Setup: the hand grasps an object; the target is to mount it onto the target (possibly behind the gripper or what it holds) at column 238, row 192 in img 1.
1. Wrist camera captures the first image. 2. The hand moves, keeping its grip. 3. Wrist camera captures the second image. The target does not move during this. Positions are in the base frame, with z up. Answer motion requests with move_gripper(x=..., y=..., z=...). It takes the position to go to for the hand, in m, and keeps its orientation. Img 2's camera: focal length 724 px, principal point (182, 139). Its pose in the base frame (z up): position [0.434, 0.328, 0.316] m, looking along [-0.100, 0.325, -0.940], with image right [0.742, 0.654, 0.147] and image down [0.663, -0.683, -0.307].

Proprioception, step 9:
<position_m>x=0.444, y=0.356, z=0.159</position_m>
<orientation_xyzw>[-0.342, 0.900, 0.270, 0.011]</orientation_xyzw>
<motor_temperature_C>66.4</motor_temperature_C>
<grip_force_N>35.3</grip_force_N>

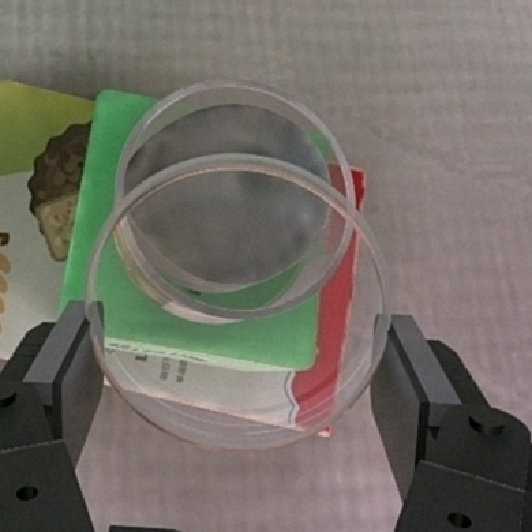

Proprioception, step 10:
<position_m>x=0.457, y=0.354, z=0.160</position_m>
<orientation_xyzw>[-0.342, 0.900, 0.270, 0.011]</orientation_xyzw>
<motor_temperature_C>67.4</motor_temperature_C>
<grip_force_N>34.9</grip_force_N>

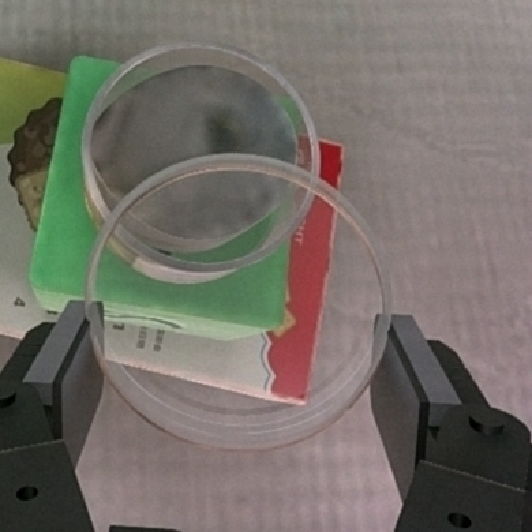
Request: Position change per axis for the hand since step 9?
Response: x=0.013, y=-0.002, z=0.001
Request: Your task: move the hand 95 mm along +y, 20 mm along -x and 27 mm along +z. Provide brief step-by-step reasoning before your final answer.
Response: Now at x=0.457, y=0.354, z=0.160
Move by x=-0.020, y=0.095, z=0.027
x: 0.457 - 0.020 = 0.437
y: 0.354 + 0.095 = 0.449
z: 0.160 + 0.027 = 0.187
Answer: move_gripper(x=0.437, y=0.449, z=0.187)
